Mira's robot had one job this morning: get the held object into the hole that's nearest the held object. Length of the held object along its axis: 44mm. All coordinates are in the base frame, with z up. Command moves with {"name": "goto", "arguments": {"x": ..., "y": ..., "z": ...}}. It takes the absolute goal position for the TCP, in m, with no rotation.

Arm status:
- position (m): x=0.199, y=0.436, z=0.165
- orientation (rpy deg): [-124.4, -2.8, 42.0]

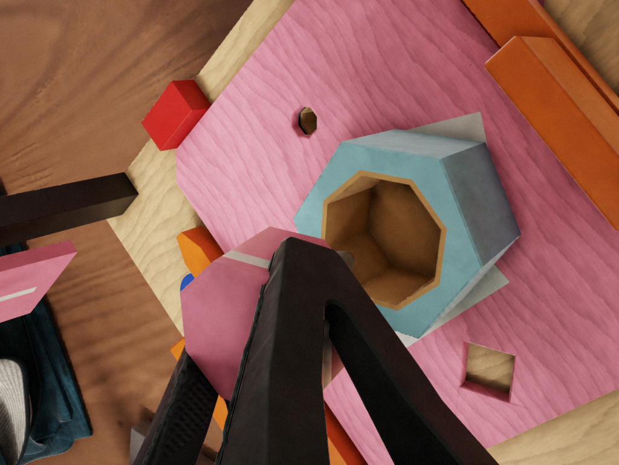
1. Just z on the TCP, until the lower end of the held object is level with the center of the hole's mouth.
{"name": "goto", "arguments": {"x": 0.199, "y": 0.436, "z": 0.150}}
